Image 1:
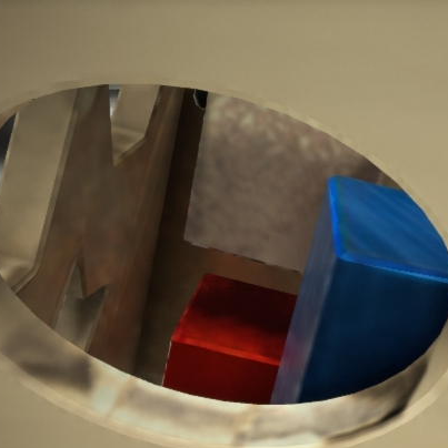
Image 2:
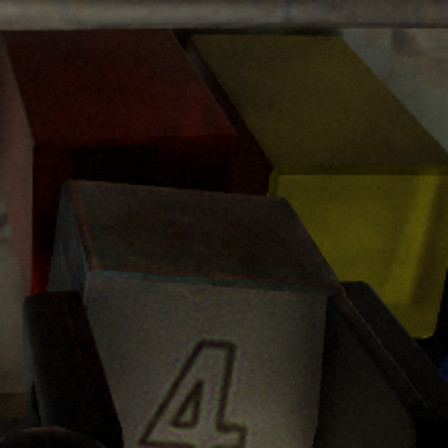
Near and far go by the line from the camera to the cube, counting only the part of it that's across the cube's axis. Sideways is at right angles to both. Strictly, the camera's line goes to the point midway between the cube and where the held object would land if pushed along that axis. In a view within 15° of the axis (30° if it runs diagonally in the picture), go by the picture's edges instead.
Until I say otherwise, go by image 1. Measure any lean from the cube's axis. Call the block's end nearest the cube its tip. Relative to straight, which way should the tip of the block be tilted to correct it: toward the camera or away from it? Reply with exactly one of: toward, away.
away

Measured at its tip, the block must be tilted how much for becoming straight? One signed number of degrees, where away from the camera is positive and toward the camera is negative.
+3°

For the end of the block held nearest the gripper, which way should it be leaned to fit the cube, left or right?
right

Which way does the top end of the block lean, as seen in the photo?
Left

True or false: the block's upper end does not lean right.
true

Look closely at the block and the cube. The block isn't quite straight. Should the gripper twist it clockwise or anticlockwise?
anticlockwise

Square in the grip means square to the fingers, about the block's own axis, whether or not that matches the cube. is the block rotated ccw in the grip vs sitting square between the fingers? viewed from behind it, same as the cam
no
